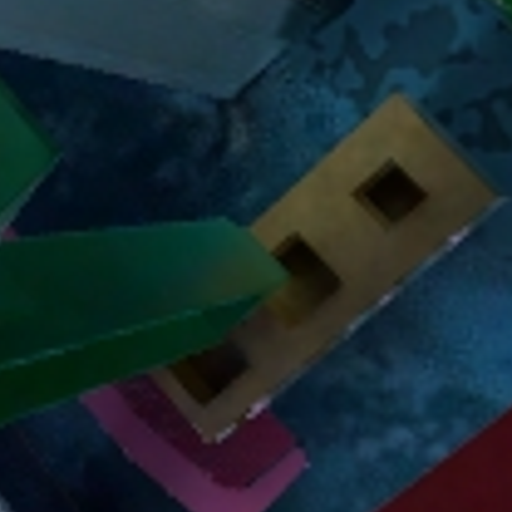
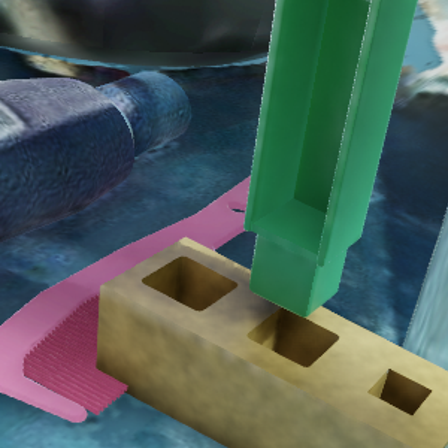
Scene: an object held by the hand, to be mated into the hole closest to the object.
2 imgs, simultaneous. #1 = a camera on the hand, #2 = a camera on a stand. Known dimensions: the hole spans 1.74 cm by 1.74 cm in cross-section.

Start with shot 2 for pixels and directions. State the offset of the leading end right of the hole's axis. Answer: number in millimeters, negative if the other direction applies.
-2.5

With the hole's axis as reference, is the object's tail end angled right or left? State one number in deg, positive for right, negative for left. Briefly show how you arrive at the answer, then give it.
Leading end at [293, 292]
50 mm back along its center line: [330, 100]
If it were straight, that would be at [334, 101]
The difference has a component of 3.9 px left
At about 4.81 px/mm, that's 3.9 / 4.81 = 0.8 mm
Its tail end leans asin(0.8 / 50) = 1° that way, so its leading end points right
Answer: -1

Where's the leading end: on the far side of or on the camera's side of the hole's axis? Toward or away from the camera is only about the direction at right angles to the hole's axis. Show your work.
Shot 2: leading end at [293, 292], hole at [294, 336]
Shot 1: leading end at [244, 274], hole at [292, 280]
Let g be the gap along the axis, d the offset away from shot 2's camera, and s the offset to the right in shot 2
s ≈ -2.5 mm
In shot 2 it looks 10.5 mm out along the axis: 0.81 g + 0.59 d = 10.5
In shot 1 it looks -4.1 mm across the axis (down is positive): -0.61 d - 0.79 s = -4.1
Solving: g = 5.7 mm, d = 10.0 mm
Answer: Far side
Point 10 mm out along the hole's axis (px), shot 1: [282, 283]
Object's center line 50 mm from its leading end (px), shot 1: [174, 290]
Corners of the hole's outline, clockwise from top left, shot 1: [242, 277], [295, 229], [345, 283], [290, 331]
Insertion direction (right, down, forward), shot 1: [0.47, -0.05, 0.88]
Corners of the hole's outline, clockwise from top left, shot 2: [244, 336], [282, 306], [341, 336], [307, 369]
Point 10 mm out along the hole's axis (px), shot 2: [301, 303]
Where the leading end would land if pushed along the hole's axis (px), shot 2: [289, 311]
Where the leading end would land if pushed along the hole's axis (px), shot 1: [251, 273]

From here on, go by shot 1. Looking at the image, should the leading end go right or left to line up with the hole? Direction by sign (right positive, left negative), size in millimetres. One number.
10.1

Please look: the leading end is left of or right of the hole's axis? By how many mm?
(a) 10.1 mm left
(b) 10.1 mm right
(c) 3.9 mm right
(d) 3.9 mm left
a

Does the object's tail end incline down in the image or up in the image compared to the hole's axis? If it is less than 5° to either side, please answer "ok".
ok
